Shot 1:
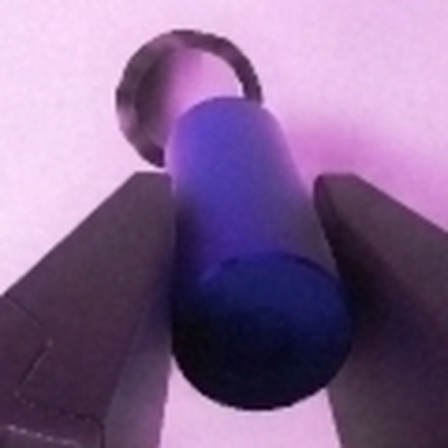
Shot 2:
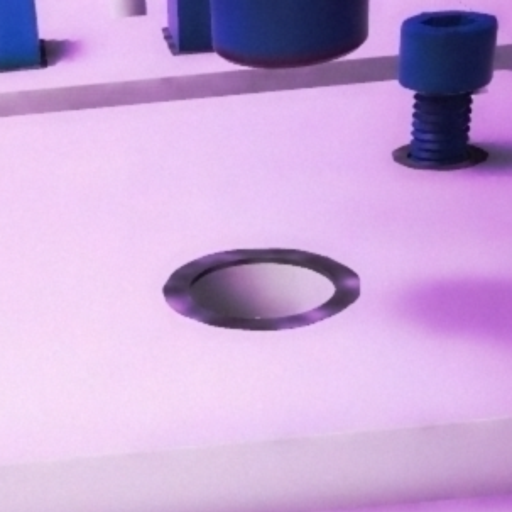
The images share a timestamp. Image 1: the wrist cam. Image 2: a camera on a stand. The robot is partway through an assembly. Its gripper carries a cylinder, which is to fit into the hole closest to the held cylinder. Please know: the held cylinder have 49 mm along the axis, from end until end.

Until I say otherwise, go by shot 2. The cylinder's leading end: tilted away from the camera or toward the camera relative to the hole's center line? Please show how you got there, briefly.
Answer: If it were straight, the cylinder would be seen about 76° from end-on
It's seen about 72° from end-on
Its tail end leans 76 - 72 = 4° toward the camera, so its leading end points away from the camera
=> away

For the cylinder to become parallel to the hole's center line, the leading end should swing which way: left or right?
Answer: left
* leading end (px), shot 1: [226, 153]
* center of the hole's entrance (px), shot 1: [189, 103]
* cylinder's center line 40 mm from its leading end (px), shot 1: [254, 290]
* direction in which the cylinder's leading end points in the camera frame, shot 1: [-0.01, -0.13, 0.99]
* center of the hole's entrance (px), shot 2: [261, 286]
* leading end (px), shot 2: [289, 43]
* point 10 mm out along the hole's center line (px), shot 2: [261, 202]
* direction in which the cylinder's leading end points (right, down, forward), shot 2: [0.12, 0.79, 0.60]
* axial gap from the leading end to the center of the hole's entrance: 26.7 mm
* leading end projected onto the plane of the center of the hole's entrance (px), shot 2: [286, 286]
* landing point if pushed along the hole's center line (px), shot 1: [207, 108]
